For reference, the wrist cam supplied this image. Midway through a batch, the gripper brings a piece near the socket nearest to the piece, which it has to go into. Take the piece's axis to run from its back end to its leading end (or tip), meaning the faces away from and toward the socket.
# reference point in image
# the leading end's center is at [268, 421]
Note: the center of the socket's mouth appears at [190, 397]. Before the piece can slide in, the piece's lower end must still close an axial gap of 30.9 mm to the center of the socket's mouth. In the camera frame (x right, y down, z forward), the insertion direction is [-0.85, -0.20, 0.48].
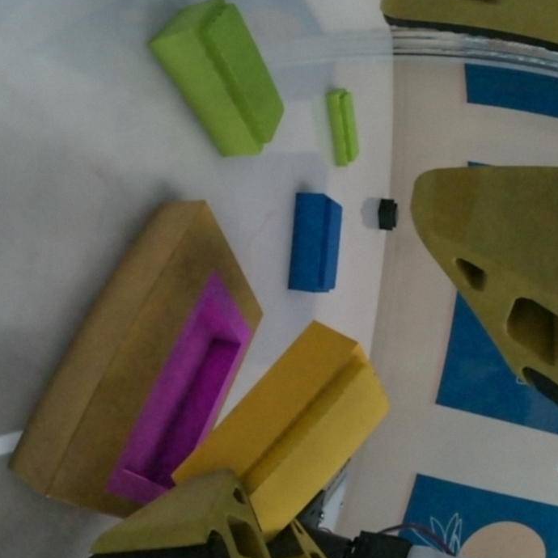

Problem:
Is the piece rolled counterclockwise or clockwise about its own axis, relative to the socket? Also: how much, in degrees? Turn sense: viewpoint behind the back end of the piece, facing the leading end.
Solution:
1 degree counterclockwise
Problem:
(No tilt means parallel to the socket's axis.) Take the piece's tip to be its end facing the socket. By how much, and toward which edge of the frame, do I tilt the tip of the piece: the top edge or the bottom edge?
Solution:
19° toward the bottom edge
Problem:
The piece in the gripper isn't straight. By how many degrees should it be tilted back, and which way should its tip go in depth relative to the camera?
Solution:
22°, tip toward the camera
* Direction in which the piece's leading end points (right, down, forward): [-0.49, -0.41, 0.76]
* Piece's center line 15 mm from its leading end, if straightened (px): [311, 433]
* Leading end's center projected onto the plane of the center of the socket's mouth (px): [190, 398]
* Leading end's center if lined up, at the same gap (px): [268, 420]
